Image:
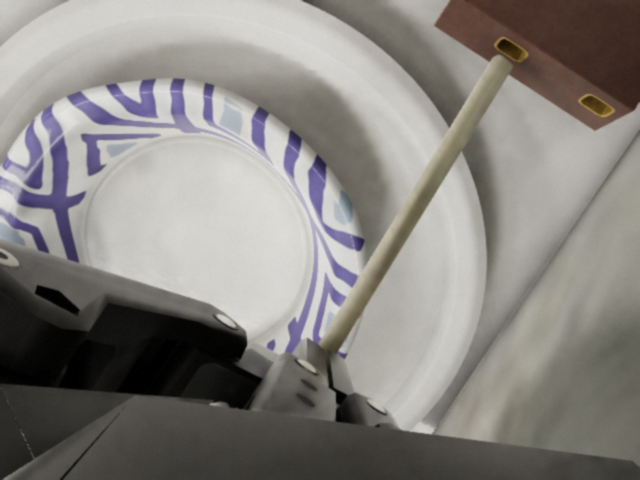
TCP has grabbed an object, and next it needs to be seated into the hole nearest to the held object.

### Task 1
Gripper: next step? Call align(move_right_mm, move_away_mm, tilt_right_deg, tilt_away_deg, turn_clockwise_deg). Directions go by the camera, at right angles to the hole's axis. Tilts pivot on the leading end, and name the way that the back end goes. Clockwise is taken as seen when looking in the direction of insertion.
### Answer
align(0.1, 0.2, 0, 0, -10)

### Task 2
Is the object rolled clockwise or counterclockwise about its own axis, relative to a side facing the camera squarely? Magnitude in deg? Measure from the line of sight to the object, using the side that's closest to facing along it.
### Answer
clockwise, 18°
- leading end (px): [503, 61]
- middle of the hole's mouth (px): [511, 49]
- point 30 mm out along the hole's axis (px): [461, 132]
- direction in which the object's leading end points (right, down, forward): [0.53, -0.83, 0.15]
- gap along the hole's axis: 4.5 mm
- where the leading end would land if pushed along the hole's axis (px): [510, 49]
